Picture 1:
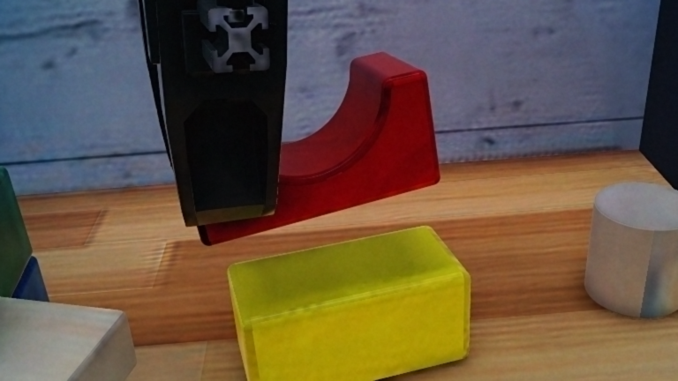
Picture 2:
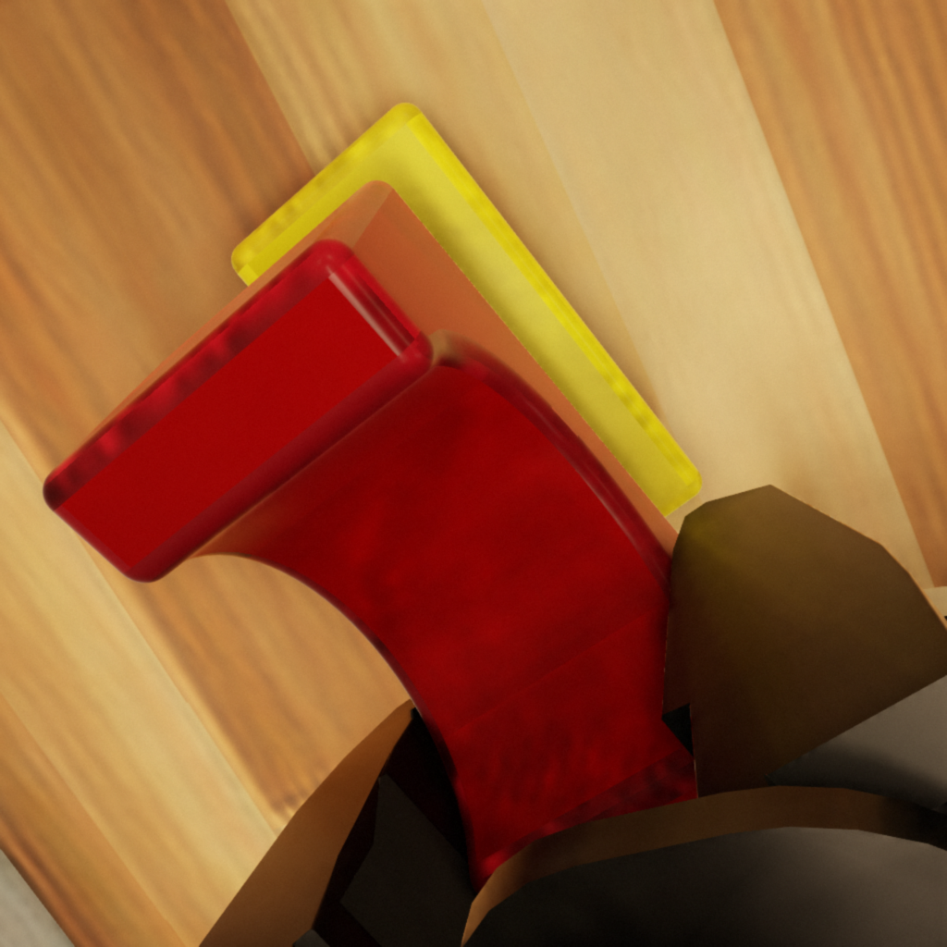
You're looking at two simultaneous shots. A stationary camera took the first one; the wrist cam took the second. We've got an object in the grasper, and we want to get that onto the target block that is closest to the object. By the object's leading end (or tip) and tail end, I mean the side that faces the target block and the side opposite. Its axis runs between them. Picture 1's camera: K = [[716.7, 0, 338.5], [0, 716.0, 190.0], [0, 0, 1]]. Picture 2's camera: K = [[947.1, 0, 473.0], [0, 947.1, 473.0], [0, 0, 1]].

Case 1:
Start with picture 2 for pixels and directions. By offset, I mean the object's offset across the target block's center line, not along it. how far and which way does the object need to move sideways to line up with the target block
0.7 mm right
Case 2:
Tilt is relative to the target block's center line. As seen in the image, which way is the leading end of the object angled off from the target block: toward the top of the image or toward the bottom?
top
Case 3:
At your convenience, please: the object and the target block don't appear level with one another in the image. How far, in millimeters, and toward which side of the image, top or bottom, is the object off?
Toward the bottom, 8.0 mm
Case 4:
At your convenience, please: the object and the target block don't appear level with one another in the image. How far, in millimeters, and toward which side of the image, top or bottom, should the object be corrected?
Toward the top, 8.0 mm
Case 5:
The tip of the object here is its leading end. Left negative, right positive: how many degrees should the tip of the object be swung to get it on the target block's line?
-1.6°
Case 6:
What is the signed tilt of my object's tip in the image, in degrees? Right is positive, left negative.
1.6°
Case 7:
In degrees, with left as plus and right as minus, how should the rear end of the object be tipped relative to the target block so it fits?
-1.6°
